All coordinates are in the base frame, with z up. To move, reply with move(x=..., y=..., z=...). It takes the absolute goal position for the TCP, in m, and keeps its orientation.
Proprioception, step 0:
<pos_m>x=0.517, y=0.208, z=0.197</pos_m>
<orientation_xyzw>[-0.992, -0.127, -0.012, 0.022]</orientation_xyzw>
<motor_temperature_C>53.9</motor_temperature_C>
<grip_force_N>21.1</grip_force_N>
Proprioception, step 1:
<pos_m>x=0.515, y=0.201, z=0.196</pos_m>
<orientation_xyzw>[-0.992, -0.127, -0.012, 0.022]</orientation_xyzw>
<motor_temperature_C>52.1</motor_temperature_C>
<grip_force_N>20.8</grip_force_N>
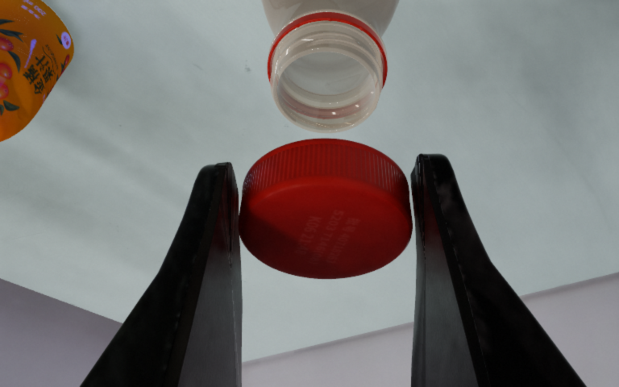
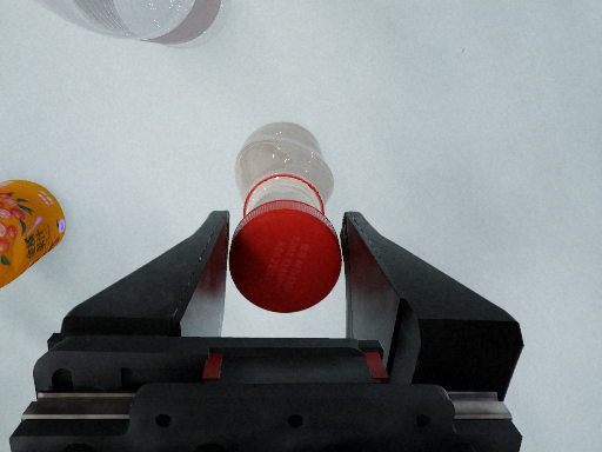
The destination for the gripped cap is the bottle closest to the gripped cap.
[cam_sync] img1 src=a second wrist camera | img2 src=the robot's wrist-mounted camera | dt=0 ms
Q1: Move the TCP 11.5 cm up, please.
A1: move(x=0.515, y=0.201, z=0.311)
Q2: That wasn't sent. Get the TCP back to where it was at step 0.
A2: move(x=0.517, y=0.208, z=0.197)
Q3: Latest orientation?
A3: [-0.992, -0.127, -0.012, 0.022]
